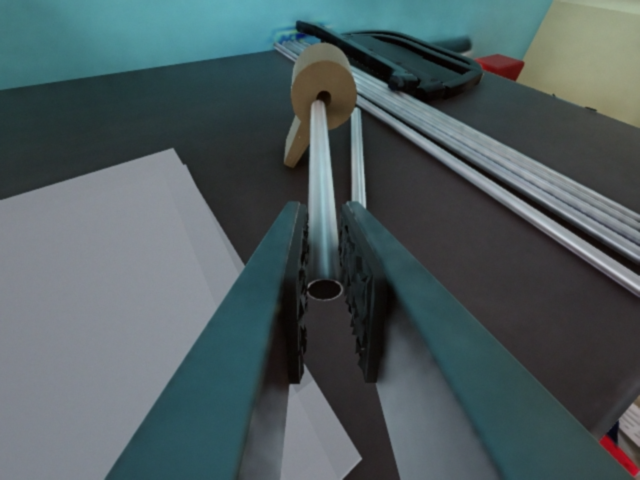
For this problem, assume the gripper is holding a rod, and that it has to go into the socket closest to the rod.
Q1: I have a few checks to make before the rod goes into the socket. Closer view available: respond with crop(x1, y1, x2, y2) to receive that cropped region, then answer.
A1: crop(280, 60, 380, 160)
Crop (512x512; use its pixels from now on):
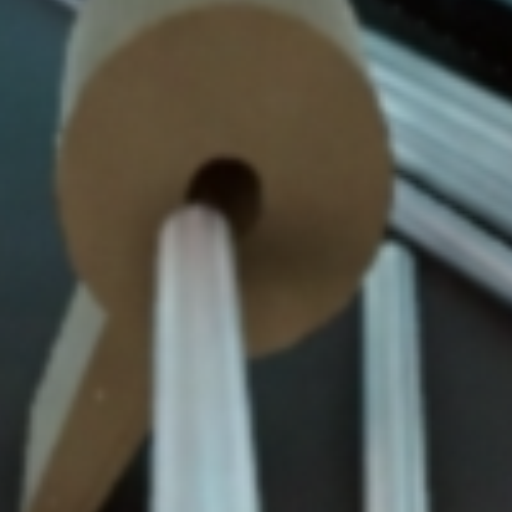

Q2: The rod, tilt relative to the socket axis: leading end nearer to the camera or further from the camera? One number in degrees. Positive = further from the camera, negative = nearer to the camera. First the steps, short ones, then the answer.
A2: If it were straight, the rod would be seen about 23° from end-on
It's seen about 17° from end-on
Its back end leans 23 - 17 = 6° nearer to the camera, so its leading end points further from the camera
Final answer: 6

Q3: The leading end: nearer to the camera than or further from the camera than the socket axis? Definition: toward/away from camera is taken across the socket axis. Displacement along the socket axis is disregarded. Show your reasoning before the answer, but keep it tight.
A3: Leading end at (195, 243), socket at (225, 199)
Gap along the axis ≈ 3.4 mm
Pushed straight in, it lands at (195, 234)
Its miss has a component of 31.3 px further from the camera
Scale that way ≈ 6.72 px/mm
Offset = 31.3 / 6.72 = 4.7 mm
Final answer: further

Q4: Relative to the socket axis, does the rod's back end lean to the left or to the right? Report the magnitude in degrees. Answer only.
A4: 0°

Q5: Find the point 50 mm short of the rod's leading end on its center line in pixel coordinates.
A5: (200, 370)

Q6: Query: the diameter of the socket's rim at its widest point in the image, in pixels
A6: 85 px

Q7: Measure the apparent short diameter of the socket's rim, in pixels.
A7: 79 px

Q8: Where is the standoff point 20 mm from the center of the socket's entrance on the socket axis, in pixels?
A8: (231, 258)
